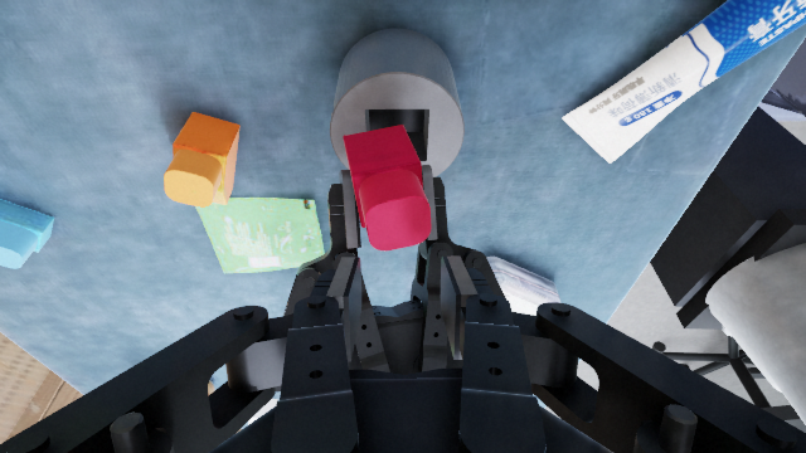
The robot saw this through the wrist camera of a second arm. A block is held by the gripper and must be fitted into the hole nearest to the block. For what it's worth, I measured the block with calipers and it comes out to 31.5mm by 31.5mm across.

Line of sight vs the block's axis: 31.7 degrees
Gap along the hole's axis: 18.7 mm
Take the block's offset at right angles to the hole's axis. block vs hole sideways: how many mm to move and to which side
11.0 mm, right
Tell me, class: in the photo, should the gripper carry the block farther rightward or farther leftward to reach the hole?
It should carry it farther rightward.
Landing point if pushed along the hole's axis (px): (377, 136)
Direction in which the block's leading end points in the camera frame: [-0.21, -0.63, 0.74]
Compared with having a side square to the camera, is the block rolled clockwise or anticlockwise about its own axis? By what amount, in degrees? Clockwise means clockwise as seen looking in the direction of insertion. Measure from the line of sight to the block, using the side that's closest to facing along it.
8.5 degrees clockwise
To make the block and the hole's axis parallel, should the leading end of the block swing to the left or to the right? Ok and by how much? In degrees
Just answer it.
10.8 degrees right
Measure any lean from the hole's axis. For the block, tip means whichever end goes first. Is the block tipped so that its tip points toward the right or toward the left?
Its tip points toward the left.
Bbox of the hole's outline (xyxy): [364, 109, 429, 161]
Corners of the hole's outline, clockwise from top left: (364, 109), (429, 109), (426, 161), (368, 161)
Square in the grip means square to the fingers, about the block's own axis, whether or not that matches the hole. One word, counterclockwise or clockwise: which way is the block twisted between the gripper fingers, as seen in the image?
counterclockwise
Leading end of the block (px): (377, 156)
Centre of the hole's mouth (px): (397, 136)
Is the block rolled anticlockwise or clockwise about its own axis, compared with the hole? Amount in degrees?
4.5 degrees anticlockwise
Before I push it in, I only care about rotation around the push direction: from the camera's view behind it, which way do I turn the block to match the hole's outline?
Clockwise
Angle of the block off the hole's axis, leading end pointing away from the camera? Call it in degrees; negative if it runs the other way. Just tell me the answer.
+5.8
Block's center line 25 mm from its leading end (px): (385, 182)
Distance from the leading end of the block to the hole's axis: 11.0 mm
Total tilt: 12.2 degrees
